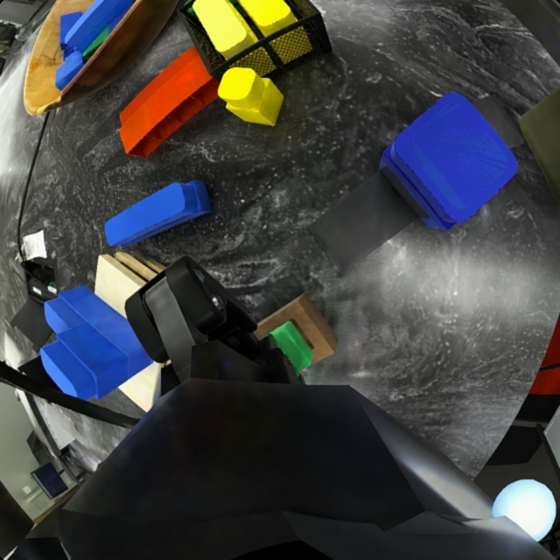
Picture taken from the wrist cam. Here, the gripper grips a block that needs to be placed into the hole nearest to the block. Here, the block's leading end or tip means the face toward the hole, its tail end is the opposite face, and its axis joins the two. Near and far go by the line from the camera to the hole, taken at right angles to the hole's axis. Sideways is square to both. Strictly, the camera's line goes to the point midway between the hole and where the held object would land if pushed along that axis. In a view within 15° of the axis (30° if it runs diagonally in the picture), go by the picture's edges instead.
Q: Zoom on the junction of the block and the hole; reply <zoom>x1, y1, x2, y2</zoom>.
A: <zoom>210, 260, 360, 410</zoom>
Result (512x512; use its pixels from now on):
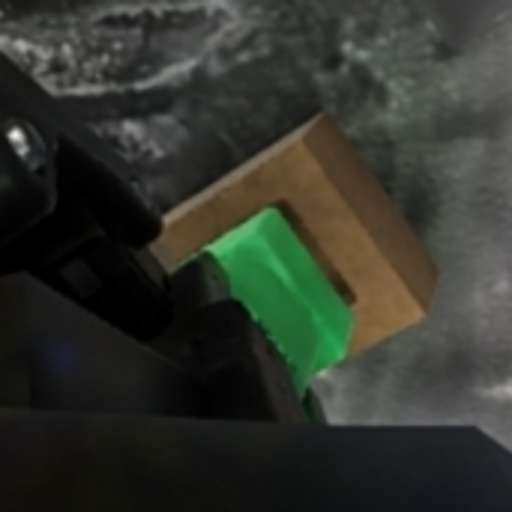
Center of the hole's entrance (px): (223, 305)
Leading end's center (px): (200, 330)
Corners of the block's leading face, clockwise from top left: (59, 335), (273, 204), (356, 320), (137, 437)
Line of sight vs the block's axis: 29 degrees
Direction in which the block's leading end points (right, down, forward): [0.22, -0.15, 0.96]
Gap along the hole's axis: 29 mm
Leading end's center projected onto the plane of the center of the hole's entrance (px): (240, 278)
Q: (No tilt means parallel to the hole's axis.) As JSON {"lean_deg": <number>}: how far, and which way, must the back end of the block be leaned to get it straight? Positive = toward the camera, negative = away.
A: {"lean_deg": -6}
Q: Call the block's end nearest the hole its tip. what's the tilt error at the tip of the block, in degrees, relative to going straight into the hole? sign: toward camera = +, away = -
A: -6°
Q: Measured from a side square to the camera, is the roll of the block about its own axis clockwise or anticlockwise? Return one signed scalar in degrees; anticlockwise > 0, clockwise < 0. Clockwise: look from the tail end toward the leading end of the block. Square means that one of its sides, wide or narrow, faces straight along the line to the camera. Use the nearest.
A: -24
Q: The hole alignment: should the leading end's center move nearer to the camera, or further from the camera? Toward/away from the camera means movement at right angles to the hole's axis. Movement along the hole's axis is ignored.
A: Further
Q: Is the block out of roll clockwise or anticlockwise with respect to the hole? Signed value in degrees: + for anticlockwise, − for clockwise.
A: 0
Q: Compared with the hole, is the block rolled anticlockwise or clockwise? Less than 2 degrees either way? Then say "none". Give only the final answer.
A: none
